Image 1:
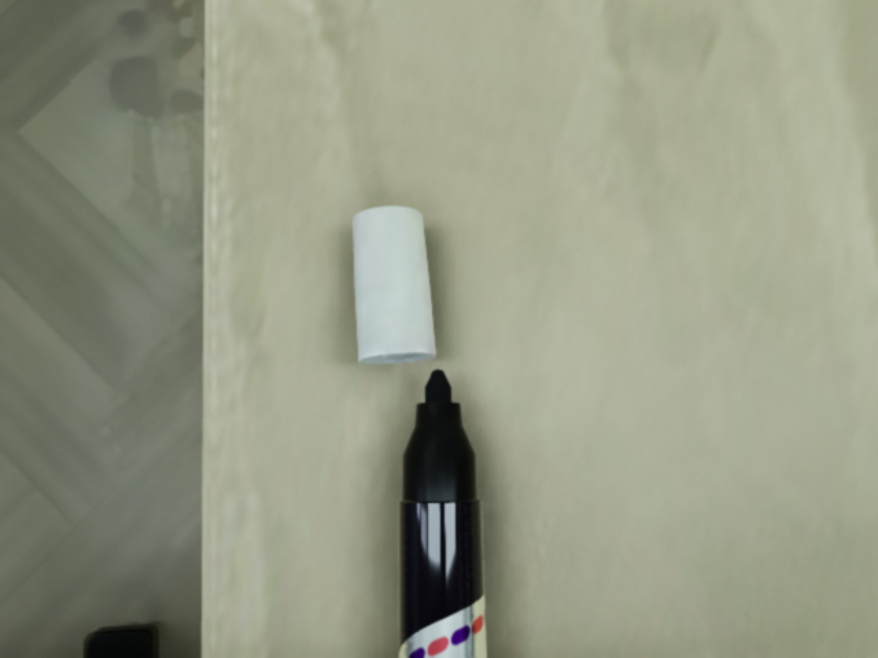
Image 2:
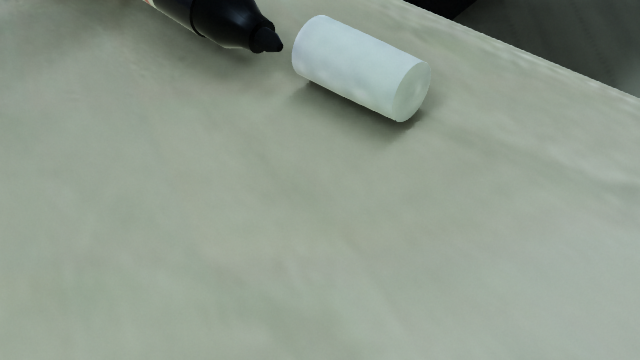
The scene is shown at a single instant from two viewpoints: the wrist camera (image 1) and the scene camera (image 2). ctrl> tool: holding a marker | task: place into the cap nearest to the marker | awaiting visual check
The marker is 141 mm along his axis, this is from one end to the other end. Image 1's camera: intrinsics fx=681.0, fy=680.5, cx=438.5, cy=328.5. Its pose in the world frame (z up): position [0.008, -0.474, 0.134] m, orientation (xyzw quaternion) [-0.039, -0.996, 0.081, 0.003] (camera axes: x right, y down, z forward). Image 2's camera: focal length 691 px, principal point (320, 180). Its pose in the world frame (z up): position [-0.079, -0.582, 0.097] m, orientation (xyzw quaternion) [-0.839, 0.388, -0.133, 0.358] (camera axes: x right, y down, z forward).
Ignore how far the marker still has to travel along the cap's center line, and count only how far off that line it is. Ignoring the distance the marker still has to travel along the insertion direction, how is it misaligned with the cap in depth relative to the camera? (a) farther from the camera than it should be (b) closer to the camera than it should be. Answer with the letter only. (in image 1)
b

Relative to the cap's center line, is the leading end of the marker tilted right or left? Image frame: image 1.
Right

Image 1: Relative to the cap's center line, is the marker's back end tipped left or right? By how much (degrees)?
Left, 4 degrees

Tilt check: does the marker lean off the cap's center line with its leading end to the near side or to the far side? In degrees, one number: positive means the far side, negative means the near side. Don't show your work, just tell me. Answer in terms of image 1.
1
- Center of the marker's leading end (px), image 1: (437, 368)
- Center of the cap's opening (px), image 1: (397, 358)
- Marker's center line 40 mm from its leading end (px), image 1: (441, 600)
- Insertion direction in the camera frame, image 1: [-0.08, -0.98, 0.16]
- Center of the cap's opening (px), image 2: (313, 45)
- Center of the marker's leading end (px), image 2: (281, 48)
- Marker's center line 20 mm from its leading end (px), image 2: (223, 14)
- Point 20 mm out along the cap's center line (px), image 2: (251, 16)
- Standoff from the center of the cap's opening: 2.8 mm
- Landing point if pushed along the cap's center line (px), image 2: (290, 52)
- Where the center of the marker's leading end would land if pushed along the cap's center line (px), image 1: (436, 353)

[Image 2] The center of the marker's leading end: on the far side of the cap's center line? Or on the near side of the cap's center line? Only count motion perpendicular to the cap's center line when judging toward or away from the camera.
Near side

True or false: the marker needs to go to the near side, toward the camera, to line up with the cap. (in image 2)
False
